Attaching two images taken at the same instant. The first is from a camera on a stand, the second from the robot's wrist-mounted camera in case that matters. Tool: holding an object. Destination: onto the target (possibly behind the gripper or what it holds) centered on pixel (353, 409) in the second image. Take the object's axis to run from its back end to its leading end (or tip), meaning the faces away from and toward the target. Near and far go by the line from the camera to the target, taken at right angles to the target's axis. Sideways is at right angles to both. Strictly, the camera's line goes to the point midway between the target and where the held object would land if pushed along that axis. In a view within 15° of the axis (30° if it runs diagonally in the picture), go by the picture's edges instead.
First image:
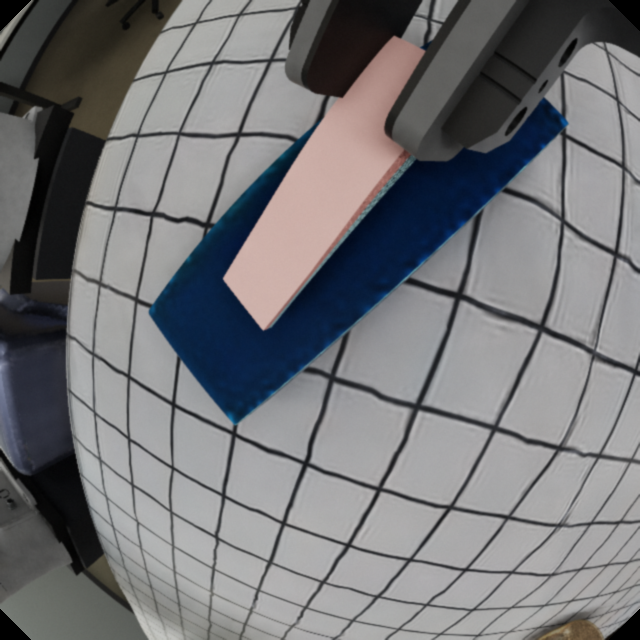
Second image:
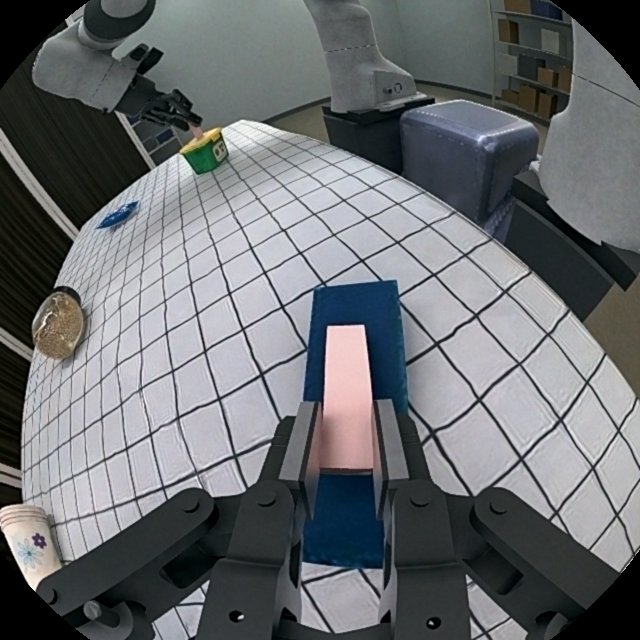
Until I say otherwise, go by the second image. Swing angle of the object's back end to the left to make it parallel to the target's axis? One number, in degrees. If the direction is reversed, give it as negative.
12.1
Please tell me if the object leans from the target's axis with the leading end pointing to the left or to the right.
left
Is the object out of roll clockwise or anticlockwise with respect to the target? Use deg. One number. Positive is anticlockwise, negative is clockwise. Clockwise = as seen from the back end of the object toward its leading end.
3.0
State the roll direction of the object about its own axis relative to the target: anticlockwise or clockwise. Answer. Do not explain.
anticlockwise
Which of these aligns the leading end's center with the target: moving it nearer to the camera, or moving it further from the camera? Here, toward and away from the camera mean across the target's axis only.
nearer
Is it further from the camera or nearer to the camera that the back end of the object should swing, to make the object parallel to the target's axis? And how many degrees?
9.5 degrees nearer
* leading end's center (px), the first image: [336, 189]
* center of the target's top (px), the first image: [353, 197]
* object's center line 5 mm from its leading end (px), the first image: [326, 184]
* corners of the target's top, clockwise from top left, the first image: [145, 312], [455, 25], [572, 123], [233, 428]
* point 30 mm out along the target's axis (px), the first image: [335, 152]
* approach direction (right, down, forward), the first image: [0.22, -0.11, 0.97]
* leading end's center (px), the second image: [346, 392]
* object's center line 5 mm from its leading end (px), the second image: [346, 386]
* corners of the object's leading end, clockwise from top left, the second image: [328, 332], [365, 330], [372, 474], [319, 475]
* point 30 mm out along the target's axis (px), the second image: [343, 391]
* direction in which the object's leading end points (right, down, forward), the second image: [0.12, 0.72, 0.68]
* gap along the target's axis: 17 mm
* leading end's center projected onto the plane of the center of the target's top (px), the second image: [352, 402]
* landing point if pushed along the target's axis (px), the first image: [345, 207]
